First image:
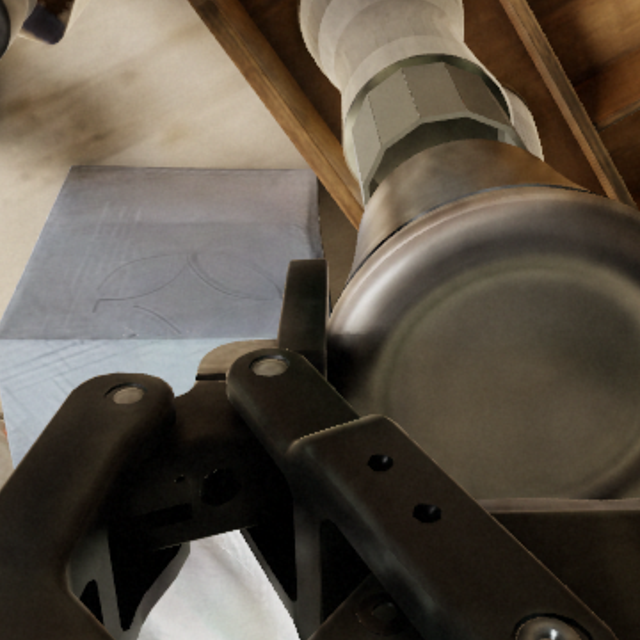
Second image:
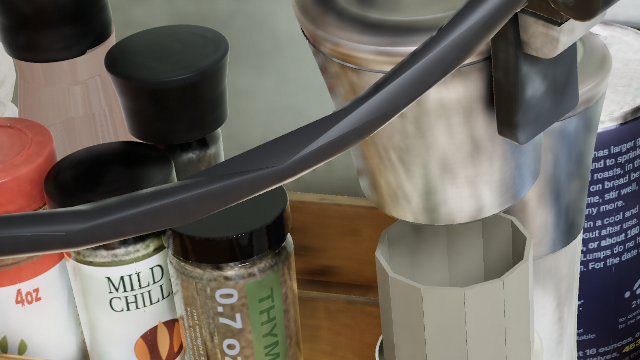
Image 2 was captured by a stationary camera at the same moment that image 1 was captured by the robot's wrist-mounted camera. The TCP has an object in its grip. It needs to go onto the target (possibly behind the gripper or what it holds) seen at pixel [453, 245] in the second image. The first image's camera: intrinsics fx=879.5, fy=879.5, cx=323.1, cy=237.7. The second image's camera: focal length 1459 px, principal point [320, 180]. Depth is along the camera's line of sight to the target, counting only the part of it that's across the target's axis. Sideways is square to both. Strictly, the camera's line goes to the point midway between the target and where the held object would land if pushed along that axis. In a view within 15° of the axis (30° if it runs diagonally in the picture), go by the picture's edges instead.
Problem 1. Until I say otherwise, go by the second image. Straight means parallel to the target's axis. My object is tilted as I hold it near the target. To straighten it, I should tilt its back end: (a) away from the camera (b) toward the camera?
a
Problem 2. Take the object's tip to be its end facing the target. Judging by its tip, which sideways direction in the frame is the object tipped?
Right
